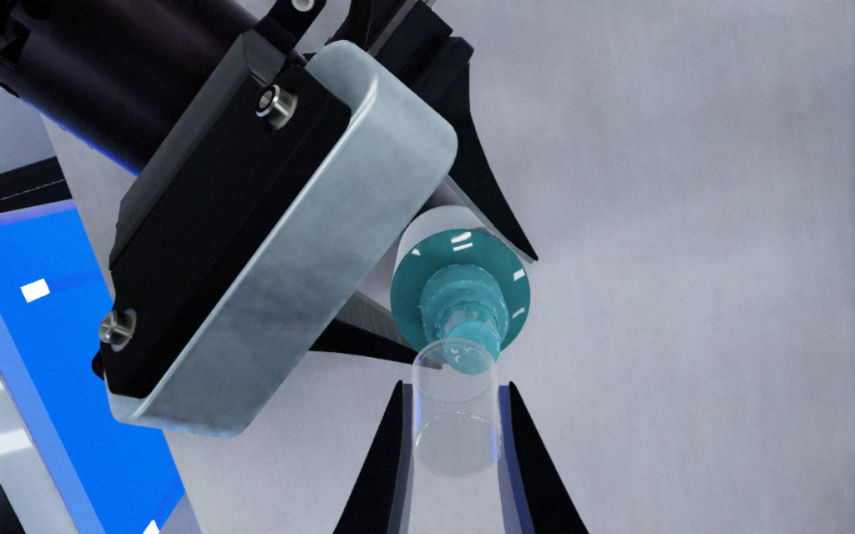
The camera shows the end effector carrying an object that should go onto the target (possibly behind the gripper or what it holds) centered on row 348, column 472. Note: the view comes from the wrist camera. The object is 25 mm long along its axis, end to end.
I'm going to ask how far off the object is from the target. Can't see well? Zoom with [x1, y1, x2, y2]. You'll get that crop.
[390, 280, 580, 470]
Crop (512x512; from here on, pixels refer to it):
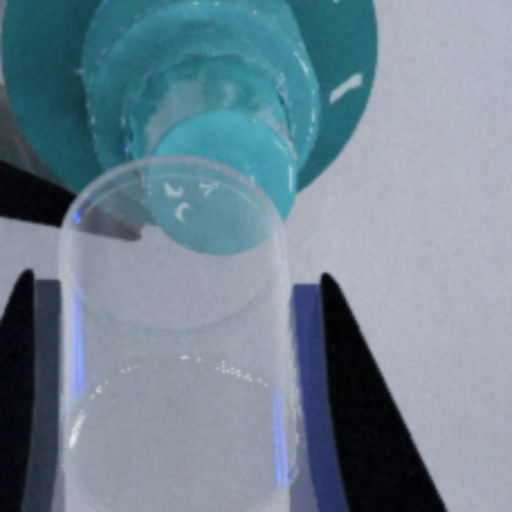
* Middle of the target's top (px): (221, 185)
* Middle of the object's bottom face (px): (172, 247)
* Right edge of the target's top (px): (298, 173)
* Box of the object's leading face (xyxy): [59, 154, 284, 334]
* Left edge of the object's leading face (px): (60, 260)
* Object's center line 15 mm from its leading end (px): (177, 362)
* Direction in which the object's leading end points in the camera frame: [0.01, -0.48, 0.88]
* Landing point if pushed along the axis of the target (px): (169, 220)
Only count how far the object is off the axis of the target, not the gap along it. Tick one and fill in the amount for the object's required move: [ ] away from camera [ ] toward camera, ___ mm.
Toward camera, 2.7 mm
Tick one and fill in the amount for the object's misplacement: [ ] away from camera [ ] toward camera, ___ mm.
Away from camera, 2.7 mm
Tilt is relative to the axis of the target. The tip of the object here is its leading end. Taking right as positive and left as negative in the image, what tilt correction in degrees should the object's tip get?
-3°
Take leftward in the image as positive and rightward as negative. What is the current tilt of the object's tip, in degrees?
-3°
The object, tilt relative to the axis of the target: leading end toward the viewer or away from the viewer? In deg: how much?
16° toward
